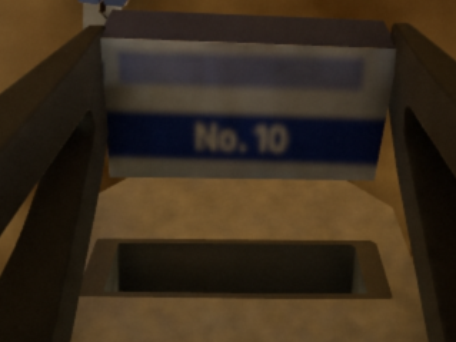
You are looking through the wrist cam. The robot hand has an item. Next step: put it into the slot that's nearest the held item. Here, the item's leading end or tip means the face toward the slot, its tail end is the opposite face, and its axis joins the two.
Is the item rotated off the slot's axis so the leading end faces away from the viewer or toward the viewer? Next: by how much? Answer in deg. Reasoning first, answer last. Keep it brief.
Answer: Leading end at [244, 159]
20 mm back along its center line: [249, 65]
If it were straight, that would be at [248, 61]
The difference has a component of 3.3 px toward the viewer
At about 2.1 px/mm, that's 3.3 / 2.1 = 1.6 mm
Its tail end leans asin(1.6 / 20) = 5° that way, so its leading end points away from the viewer
Final answer: 5° away
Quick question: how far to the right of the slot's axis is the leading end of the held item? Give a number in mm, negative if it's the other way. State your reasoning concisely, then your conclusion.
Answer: Leading end at [244, 159], slot at [237, 267]
Gap along the axis ≈ 26.3 mm
Pushed straight in, it lands at [238, 278]
Its miss has a component of 2.0 px to the right
Scale that way ≈ 4.92 px/mm
Offset = 2.0 / 4.92 = 0.4 mm
Final answer: 0.4
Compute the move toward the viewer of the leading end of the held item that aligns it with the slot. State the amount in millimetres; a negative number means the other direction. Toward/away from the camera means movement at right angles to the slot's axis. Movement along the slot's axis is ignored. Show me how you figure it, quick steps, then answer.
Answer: Leading end at [244, 159], slot at [237, 267]
Gap along the axis ≈ 26.3 mm
Pushed straight in, it lands at [238, 278]
Its miss has a component of 11.1 px toward the viewer
Scale that way ≈ 3.51 px/mm
Offset = 11.1 / 3.51 = 3.2 mm
Final answer: -3.2
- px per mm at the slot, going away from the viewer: 3.4
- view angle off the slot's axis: 51°
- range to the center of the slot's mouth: 14.7 cm
